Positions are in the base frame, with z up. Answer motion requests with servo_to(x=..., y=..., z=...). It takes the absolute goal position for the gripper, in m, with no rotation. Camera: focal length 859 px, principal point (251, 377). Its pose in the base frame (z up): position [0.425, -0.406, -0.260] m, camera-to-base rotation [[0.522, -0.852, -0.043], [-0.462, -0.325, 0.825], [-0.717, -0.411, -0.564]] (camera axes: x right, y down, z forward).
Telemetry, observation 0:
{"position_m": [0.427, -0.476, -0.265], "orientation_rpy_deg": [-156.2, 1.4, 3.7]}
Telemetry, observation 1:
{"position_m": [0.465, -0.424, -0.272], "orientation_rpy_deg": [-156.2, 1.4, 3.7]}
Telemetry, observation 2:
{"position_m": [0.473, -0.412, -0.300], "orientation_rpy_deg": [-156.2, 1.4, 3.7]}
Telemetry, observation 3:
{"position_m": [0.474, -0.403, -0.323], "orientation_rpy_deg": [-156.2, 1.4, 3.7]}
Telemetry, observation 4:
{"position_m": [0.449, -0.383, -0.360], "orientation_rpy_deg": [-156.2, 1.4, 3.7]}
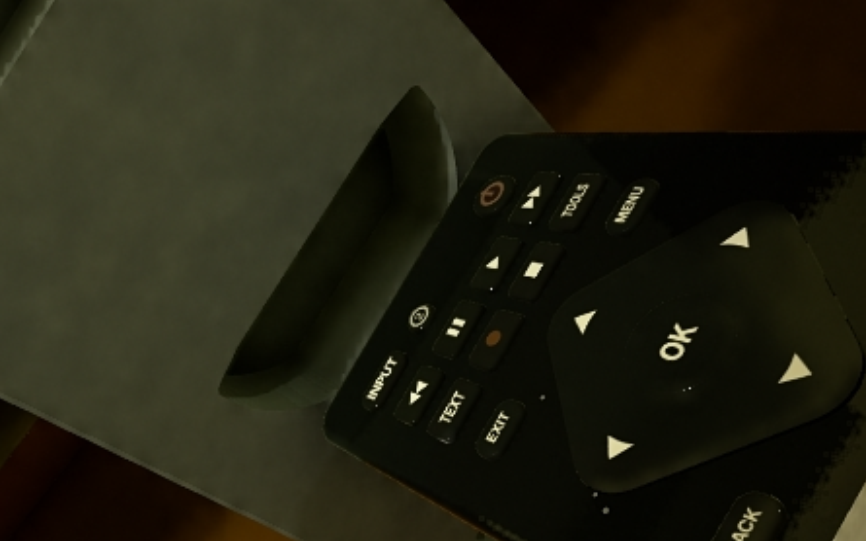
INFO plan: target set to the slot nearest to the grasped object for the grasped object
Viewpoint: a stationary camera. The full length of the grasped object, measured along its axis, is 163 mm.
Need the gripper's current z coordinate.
-0.360 m
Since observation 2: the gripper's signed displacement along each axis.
[-0.024, 0.029, -0.060]
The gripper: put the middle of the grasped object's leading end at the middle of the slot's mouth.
servo_to(x=0.447, y=-0.376, z=-0.347)
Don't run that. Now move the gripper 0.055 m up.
servo_to(x=0.449, y=-0.383, z=-0.305)
